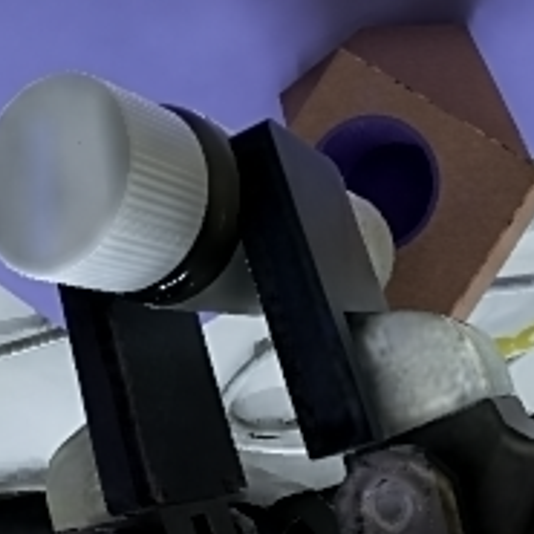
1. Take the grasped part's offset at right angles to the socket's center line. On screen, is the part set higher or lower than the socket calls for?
lower
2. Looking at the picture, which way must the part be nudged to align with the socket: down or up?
Up
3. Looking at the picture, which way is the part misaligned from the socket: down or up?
Down
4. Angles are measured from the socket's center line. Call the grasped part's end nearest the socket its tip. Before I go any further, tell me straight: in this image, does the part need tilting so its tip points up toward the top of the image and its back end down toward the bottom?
Yes
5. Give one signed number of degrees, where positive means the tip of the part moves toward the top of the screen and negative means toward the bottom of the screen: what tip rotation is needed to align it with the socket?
5
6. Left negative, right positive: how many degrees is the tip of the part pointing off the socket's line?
5°
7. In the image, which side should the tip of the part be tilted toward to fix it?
Left
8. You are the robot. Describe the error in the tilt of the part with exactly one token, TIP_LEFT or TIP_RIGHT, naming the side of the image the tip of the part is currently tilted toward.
TIP_RIGHT
